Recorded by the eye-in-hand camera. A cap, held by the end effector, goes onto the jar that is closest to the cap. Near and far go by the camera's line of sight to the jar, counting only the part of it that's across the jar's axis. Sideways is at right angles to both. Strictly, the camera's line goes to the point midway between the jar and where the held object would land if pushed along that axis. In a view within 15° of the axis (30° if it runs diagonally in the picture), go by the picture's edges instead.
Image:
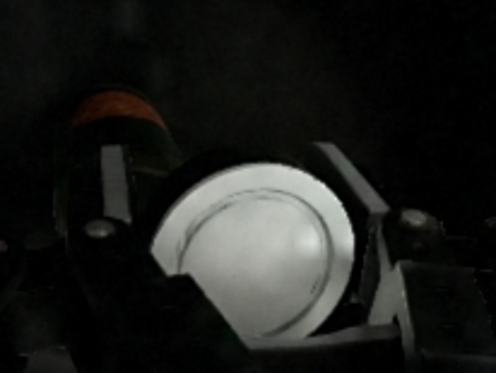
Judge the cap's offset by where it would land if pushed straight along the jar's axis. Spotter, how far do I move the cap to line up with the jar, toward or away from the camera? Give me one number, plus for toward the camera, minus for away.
-7.1 mm
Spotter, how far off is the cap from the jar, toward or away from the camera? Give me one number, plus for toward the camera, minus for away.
+7.1 mm
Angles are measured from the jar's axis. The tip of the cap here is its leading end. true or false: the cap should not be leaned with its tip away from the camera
true
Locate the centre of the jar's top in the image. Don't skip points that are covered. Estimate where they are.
x=134, y=233
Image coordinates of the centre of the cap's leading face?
x=235, y=239
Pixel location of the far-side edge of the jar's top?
x=157, y=290
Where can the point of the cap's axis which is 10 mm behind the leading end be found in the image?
x=247, y=259
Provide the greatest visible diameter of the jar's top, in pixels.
143
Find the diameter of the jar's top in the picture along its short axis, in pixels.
126
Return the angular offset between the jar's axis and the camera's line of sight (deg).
25.7
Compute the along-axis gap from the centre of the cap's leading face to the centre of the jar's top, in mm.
35.8
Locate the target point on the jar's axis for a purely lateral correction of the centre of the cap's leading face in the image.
x=152, y=304
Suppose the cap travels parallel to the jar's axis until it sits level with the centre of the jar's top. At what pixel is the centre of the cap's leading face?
x=201, y=178
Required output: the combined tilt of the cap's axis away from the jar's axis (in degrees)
3.2
